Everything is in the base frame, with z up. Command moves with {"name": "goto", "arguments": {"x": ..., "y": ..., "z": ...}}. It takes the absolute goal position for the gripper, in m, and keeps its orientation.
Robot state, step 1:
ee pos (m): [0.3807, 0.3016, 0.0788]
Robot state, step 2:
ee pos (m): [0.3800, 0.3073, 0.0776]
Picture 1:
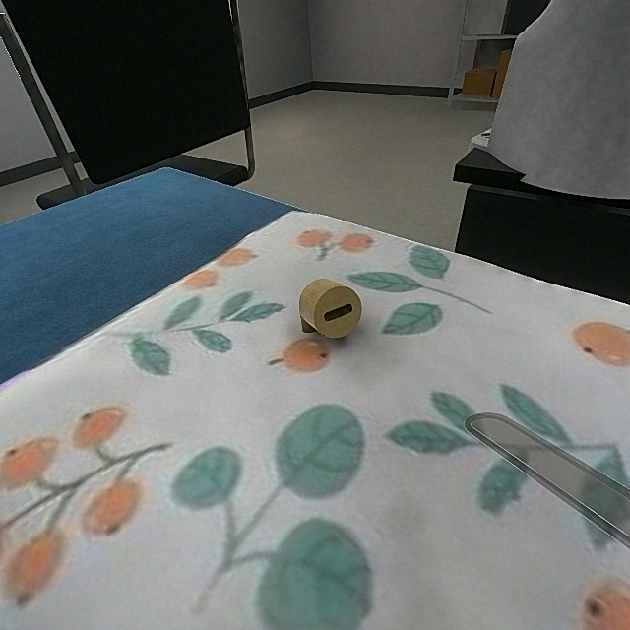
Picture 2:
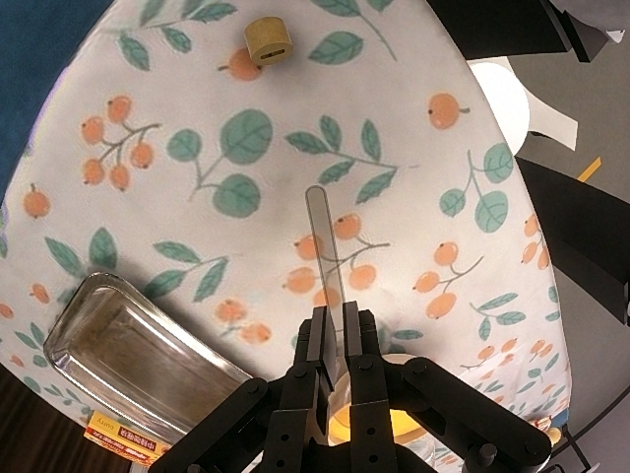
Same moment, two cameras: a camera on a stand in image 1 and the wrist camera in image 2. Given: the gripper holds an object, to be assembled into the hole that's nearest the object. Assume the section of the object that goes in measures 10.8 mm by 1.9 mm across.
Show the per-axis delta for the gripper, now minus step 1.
[-0.0007, 0.0057, -0.0012]
